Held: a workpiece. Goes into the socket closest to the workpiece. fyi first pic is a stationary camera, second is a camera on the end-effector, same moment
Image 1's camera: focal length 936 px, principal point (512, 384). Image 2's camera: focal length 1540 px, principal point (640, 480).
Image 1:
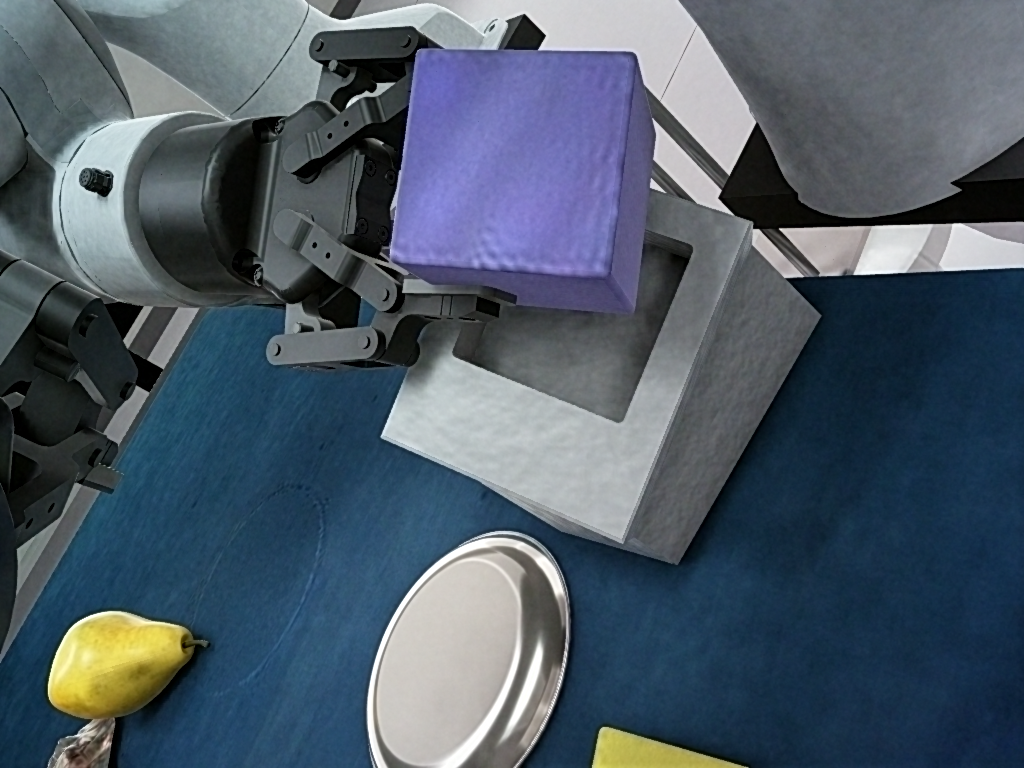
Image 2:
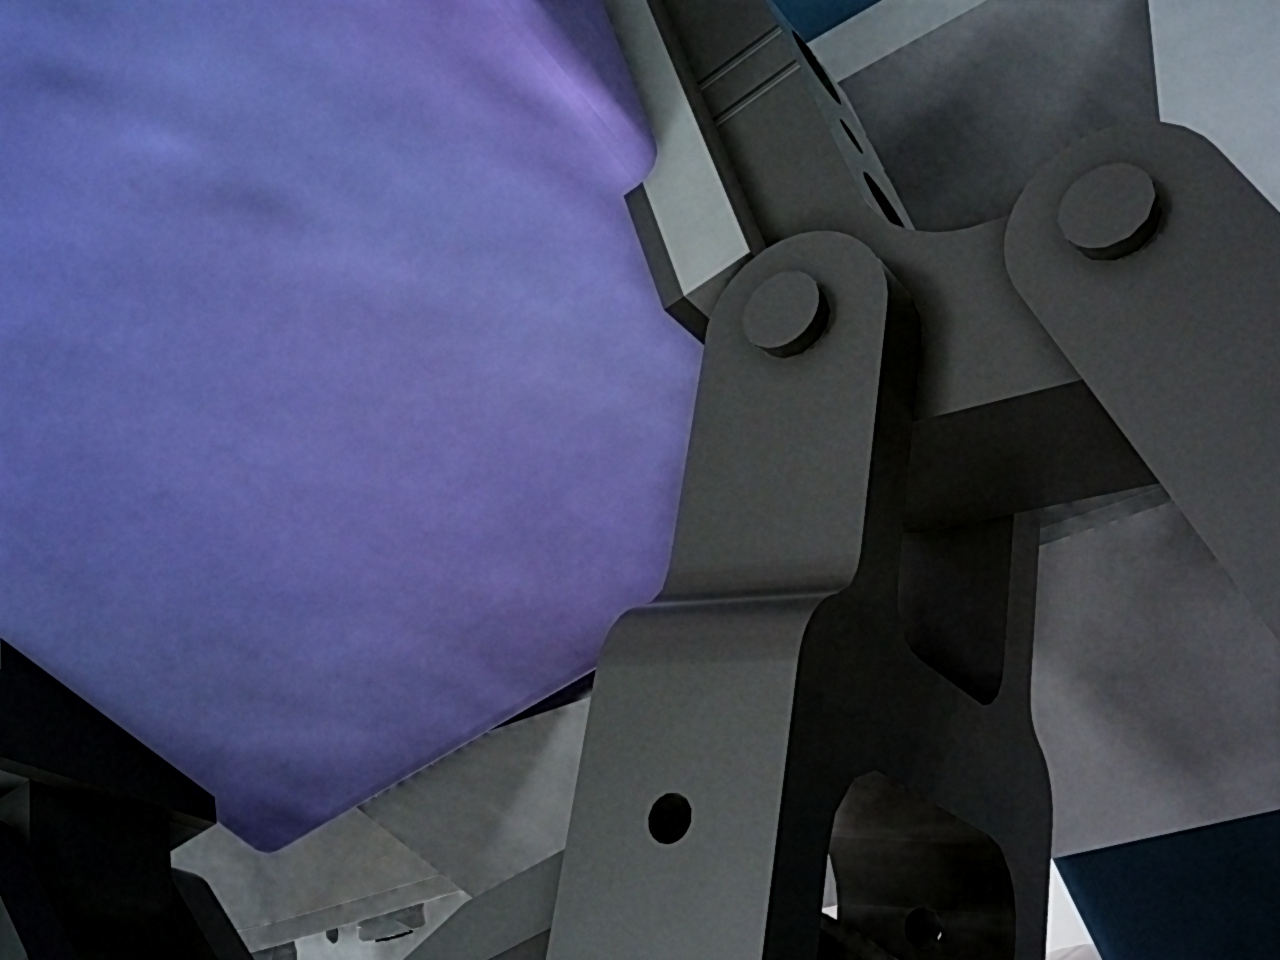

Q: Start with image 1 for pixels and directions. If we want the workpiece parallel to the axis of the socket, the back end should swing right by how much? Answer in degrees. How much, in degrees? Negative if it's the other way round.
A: 0
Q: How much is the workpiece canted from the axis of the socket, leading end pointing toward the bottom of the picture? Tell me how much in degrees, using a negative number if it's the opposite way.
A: -1
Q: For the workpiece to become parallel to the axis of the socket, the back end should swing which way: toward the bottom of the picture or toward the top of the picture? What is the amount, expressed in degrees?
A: Up, 1°
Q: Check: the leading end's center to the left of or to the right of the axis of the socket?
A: Left
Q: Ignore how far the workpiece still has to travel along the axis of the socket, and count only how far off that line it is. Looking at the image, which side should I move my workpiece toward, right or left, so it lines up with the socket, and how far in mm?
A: Right, 5.7 mm
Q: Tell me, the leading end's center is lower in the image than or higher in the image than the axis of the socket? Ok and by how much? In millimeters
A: Higher, 32.8 mm
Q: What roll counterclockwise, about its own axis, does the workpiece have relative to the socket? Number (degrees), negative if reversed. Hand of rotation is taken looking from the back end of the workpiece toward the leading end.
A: 15
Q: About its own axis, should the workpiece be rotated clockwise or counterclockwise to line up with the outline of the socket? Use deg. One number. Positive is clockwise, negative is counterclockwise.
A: 15
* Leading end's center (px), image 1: (553, 217)
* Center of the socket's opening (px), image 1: (569, 302)
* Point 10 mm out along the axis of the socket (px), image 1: (564, 297)
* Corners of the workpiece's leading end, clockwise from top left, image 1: (476, 125), (656, 132), (635, 315), (454, 300)
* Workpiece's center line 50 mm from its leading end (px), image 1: (525, 179)
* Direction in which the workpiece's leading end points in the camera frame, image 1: [0.23, 0.08, 0.97]
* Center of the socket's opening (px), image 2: (821, 254)
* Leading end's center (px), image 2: (567, 460)
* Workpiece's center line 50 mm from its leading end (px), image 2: (215, 86)
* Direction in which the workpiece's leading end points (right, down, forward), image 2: [0.59, 0.65, 0.48]
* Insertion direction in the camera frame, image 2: [0.60, 0.64, 0.48]
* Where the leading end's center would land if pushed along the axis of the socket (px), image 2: (575, 468)
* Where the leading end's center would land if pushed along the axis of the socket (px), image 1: (554, 218)
